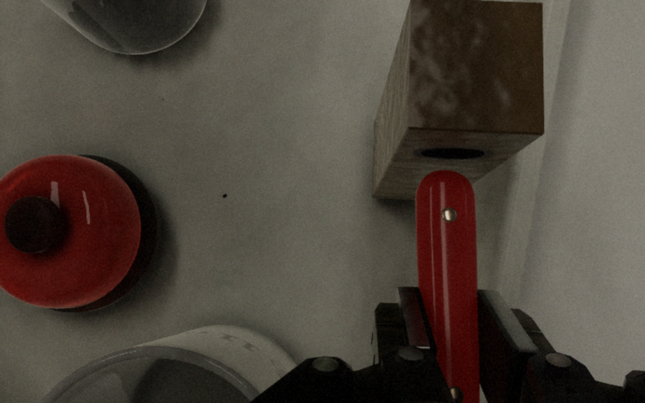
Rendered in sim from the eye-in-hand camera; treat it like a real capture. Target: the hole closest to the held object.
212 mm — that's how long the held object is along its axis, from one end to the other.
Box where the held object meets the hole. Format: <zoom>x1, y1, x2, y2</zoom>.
<zoom>330, 100, 590, 360</zoom>
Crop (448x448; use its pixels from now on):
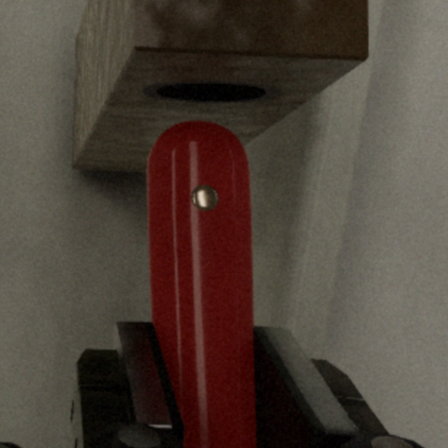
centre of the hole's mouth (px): [210, 92]
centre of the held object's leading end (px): [196, 122]
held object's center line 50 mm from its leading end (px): [205, 410]
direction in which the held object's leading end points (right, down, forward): [0.04, -0.95, 0.31]
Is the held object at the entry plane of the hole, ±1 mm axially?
no
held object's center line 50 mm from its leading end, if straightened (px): [192, 410]
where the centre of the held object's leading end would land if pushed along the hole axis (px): [196, 97]
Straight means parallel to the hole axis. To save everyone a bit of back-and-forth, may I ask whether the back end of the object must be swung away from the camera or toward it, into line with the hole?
Away
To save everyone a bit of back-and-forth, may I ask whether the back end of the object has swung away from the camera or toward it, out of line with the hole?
Toward
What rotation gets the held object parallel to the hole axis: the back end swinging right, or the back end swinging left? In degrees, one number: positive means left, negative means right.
2
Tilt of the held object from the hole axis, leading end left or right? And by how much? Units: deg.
left, 2°
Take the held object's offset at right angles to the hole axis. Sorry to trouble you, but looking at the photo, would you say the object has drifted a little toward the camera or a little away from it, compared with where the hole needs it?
away
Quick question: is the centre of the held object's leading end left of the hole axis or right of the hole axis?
left
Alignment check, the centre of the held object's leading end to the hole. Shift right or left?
right
